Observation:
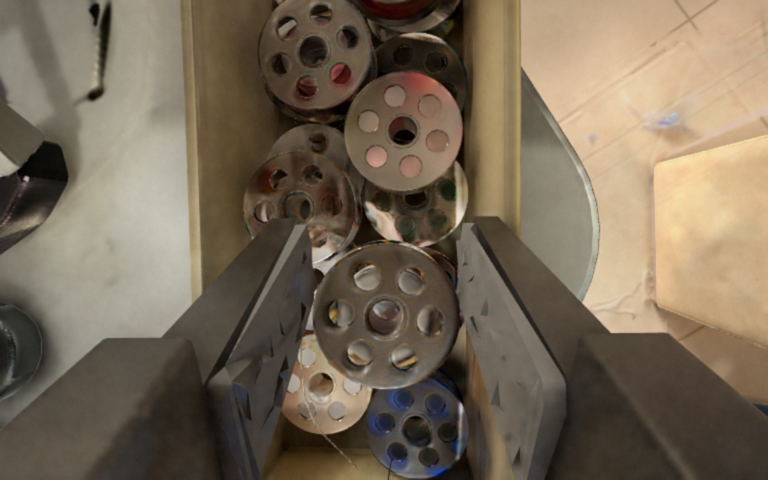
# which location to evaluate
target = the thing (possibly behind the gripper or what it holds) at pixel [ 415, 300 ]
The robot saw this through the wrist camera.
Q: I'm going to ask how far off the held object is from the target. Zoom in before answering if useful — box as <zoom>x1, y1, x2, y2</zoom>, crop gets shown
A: <zoom>280, 190, 510, 420</zoom>
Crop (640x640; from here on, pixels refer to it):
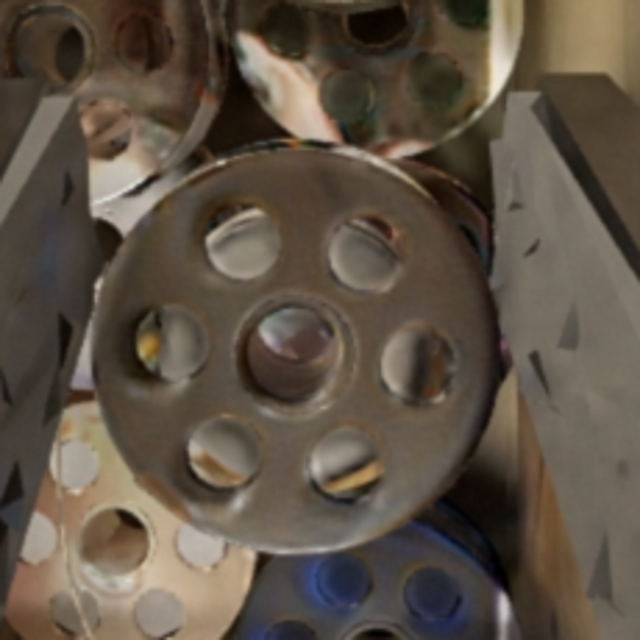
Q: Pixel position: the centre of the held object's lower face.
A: (297, 317)
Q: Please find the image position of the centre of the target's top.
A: (376, 306)
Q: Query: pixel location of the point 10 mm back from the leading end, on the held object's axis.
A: (295, 351)
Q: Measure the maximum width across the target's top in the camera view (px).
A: 296
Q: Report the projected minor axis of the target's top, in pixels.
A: 289
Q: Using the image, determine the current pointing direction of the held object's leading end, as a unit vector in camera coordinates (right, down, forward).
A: [0.02, -0.06, 1.00]
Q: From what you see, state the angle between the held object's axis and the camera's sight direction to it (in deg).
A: 13
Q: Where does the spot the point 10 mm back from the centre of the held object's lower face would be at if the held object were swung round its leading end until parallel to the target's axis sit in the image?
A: (285, 345)
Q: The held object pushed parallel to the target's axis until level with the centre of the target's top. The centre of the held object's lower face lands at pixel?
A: (313, 279)
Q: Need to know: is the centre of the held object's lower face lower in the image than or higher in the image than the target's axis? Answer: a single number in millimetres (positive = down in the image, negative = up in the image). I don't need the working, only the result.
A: -2
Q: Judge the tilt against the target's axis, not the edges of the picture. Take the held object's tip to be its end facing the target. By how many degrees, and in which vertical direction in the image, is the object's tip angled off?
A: 2° up
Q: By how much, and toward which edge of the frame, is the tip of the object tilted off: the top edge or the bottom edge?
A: 2° toward the top edge
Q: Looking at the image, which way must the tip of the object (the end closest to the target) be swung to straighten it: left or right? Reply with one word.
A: right
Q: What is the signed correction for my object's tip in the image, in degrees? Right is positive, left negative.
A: 4°
